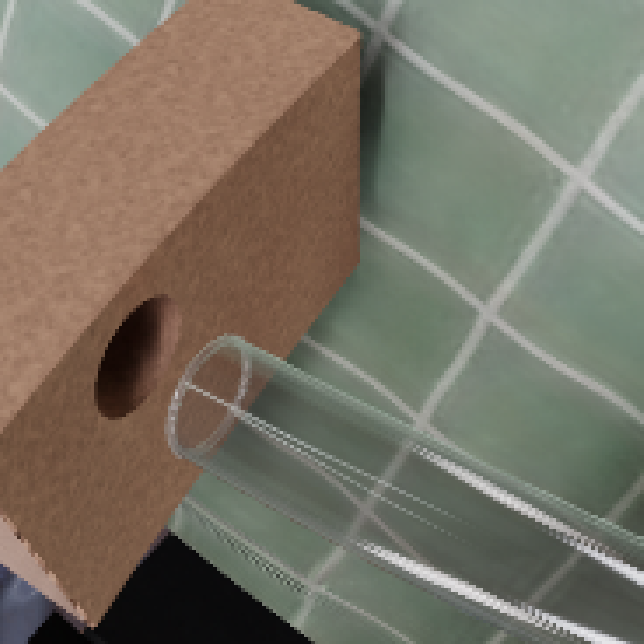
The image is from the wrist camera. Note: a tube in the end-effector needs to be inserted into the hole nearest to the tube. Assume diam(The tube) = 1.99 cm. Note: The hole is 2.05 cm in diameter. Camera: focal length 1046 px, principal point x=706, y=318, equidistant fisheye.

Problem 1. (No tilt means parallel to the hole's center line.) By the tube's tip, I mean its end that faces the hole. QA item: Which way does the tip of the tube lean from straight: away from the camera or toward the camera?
The tip leans 4° away from the camera.
